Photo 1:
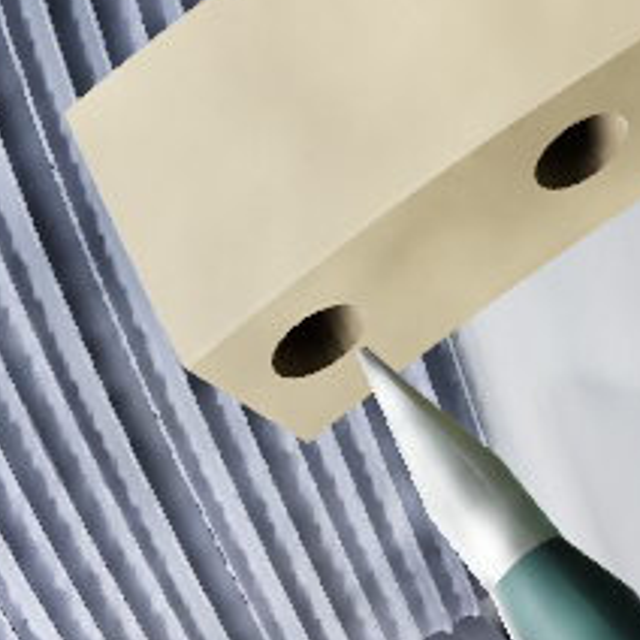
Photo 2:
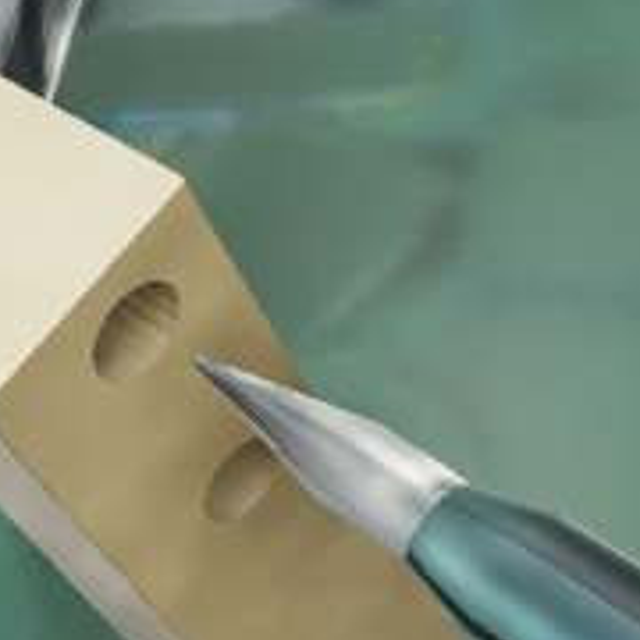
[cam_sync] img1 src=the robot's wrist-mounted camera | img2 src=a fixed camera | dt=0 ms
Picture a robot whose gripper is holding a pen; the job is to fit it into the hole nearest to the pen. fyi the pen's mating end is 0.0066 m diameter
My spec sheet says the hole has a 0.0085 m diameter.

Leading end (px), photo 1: x=362, y=351
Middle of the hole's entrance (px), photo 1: x=319, y=341
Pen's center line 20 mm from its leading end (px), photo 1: x=509, y=542
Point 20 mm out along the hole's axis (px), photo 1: x=439, y=541
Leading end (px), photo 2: x=198, y=360
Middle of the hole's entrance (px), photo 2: x=136, y=332
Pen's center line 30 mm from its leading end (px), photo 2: x=533, y=589
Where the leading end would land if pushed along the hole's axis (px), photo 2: x=161, y=337
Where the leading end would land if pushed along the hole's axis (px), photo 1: x=340, y=314
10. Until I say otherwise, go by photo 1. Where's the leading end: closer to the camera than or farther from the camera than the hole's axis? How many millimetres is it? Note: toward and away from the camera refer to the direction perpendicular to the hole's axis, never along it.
Closer, 1.8 mm
